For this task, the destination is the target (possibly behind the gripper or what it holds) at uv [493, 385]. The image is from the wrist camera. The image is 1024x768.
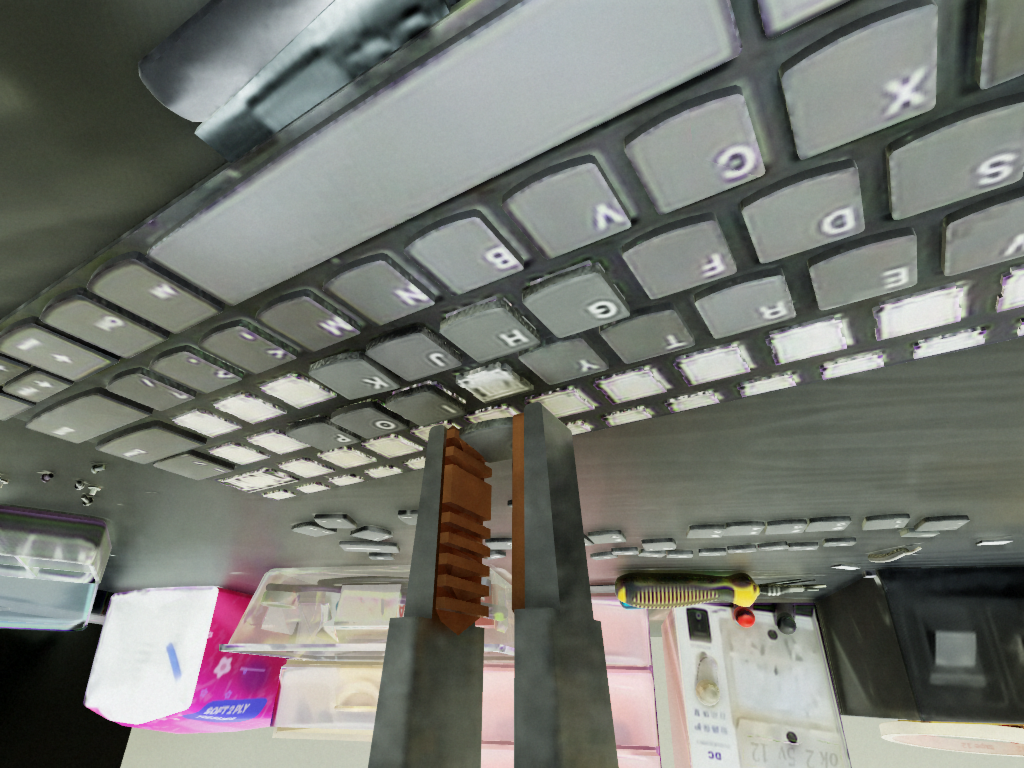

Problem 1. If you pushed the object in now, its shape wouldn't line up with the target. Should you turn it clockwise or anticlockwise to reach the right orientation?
Turn it anticlockwise.
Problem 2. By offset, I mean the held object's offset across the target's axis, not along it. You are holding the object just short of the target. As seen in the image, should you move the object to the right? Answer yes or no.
No
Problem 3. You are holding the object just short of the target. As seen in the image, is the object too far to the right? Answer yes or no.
Yes
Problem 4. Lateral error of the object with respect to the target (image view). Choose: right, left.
Right
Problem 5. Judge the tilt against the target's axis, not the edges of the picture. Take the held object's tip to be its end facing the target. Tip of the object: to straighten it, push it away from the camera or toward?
Toward
